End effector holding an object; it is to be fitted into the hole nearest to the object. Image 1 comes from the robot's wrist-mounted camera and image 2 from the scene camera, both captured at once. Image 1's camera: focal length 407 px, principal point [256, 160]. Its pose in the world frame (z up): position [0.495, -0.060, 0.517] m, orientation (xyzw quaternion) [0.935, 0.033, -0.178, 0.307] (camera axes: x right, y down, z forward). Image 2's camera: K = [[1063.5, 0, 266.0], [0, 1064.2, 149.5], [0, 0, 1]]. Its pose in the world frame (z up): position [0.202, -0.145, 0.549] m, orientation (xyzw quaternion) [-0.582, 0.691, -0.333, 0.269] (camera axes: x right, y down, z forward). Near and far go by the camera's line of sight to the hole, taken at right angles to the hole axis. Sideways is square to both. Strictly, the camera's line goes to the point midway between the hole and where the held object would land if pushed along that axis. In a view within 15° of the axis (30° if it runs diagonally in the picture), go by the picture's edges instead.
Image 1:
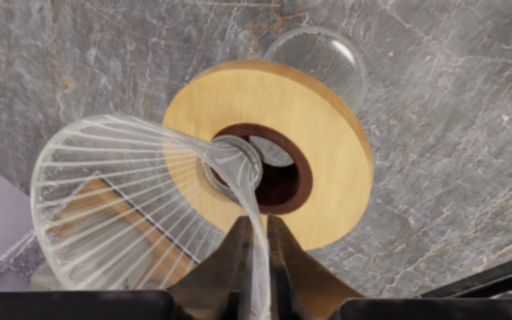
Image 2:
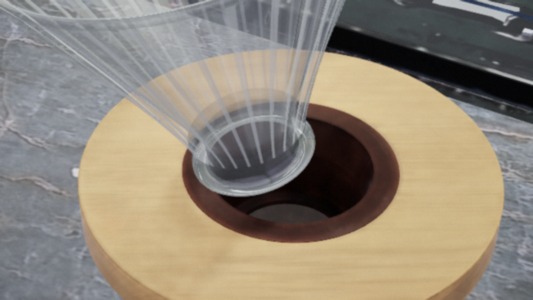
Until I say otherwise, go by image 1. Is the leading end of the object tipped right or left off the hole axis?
right

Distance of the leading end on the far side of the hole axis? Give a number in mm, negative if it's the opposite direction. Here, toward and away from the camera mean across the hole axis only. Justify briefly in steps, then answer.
Image 1: leading end at [232, 165], hole at [257, 172]
Image 2: leading end at [254, 154], hole at [290, 166]
Let g be the gap along the axis, d the offset away from image 1's camera, and s the offset to the right in image 1
s ≈ -13.2 mm
In image 1 it looks 3.6 mm out along the axis: 0.68 g + 0.73 d + 0.03 s = 3.6
In image 2 it looks 2.9 mm out along the axis: 0.77 g - 0.18 d + 0.62 s = 2.9
Solving: g = 12.9 mm, d = -6.5 mm
So: -6.5

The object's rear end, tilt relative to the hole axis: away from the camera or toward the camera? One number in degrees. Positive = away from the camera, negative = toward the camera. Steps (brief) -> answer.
If it were straight, the object would be seen about 44° from end-on
It's seen about 33° from end-on
Its rear end leans 44 - 33 = 11° toward the camera, so its leading end points away from the camera
So: -11
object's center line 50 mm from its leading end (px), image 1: [182, 211]
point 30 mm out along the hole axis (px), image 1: [236, 208]
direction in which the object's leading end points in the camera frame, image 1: [0.35, -0.36, 0.86]
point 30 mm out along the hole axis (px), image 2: [294, 80]
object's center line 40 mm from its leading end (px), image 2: [218, 34]
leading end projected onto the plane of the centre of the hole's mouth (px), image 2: [254, 190]
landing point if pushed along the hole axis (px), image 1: [241, 151]
